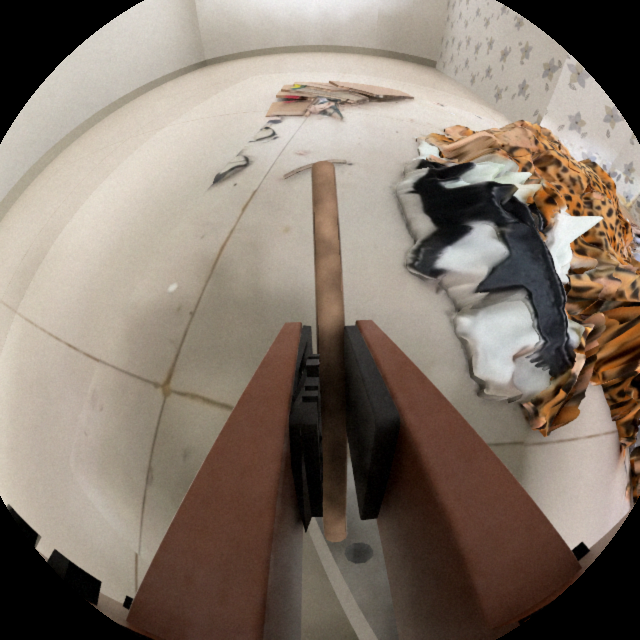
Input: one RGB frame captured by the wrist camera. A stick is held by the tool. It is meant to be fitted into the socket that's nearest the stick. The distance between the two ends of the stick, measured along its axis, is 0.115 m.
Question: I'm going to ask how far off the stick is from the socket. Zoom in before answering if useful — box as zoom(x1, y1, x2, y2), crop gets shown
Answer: zoom(240, 460, 390, 610)
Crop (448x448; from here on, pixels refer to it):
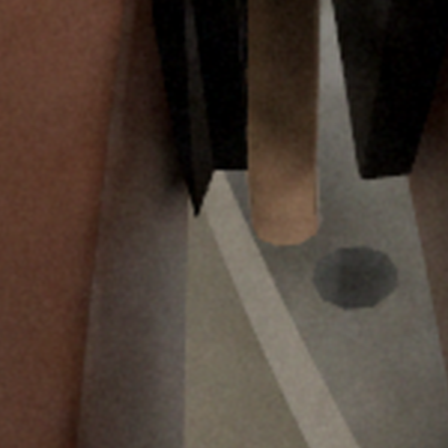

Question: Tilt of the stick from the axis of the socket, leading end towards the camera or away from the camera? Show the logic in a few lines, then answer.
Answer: Leading end at (286, 224)
20 mm back along its center line: (283, 81)
If it were straight, that would be at (286, 101)
The difference has a component of 21.8 px away from the camera
At about 6.85 px/mm, that's 21.8 / 6.85 = 3.2 mm
Its back end leans asin(3.2 / 20) = 9° that way, so its leading end points towards the camera
So: towards

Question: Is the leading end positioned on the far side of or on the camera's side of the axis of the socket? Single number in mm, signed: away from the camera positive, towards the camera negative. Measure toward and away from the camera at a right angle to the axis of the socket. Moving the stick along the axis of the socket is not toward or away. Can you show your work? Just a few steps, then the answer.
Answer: Leading end at (286, 224), socket at (355, 277)
Gap along the axis ≈ 6.3 mm
Pushed straight in, it lands at (285, 254)
Its miss has a component of 21.5 px away from the camera
Scale that way ≈ 6.75 px/mm
Offset = 21.5 / 6.75 = 3.2 mm
So: 3.2

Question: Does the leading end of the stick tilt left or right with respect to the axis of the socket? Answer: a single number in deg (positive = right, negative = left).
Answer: 2

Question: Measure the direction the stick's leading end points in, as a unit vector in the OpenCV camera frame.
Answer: [0.04, 0.99, -0.09]
